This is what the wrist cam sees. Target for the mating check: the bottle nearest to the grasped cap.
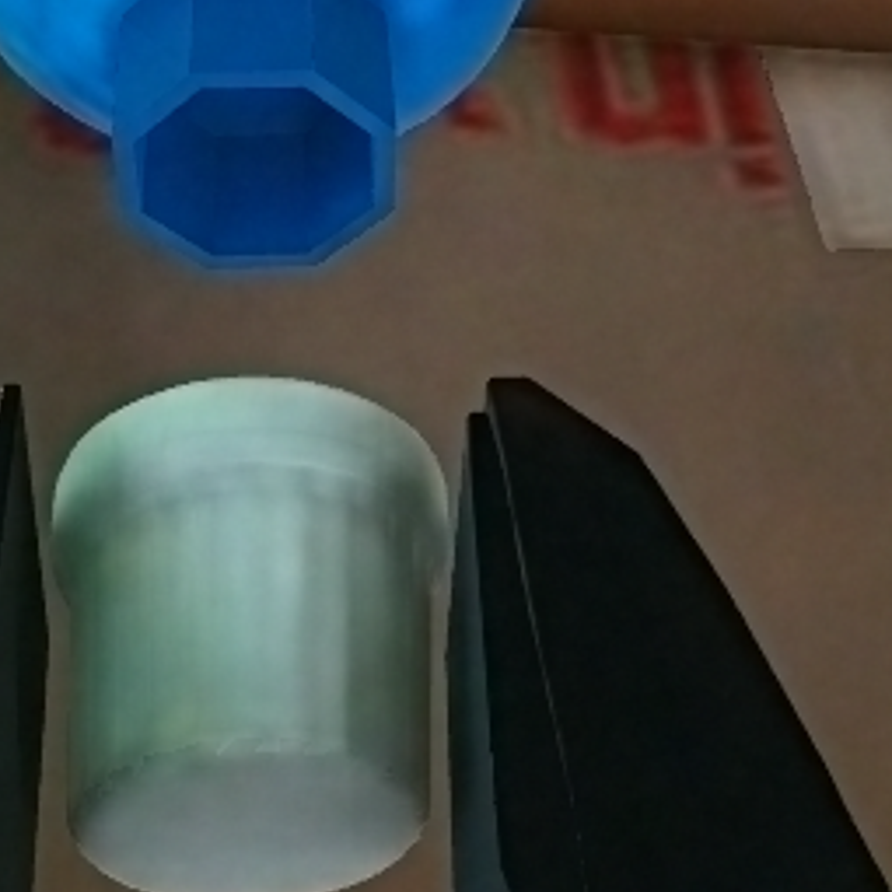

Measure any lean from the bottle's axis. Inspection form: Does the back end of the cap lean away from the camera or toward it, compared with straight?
The back end leans 3° toward the camera.
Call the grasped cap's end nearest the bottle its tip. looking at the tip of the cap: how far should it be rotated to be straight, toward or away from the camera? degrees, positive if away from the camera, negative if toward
-3°
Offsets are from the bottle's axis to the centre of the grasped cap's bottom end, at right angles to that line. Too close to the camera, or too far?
Too far.
